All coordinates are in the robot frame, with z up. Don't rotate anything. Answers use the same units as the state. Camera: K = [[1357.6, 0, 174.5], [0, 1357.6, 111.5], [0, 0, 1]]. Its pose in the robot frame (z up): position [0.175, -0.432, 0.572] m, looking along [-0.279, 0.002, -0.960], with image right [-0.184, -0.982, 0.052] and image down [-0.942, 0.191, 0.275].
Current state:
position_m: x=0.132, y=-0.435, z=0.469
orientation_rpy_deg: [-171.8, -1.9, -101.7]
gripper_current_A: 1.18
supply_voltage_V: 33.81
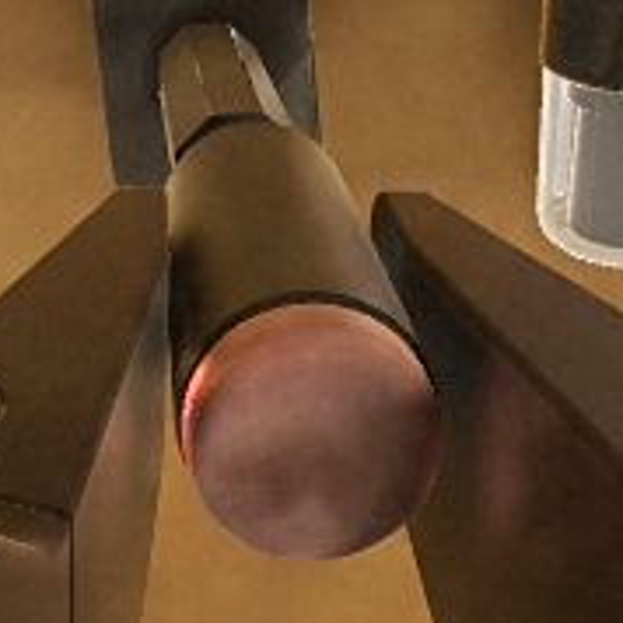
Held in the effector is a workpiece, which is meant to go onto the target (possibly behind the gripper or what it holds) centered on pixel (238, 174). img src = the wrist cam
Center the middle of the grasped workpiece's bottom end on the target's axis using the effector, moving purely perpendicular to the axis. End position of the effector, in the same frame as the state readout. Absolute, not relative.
x=0.134, y=-0.434, z=0.469

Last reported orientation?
[-171.8, -1.9, -101.7]
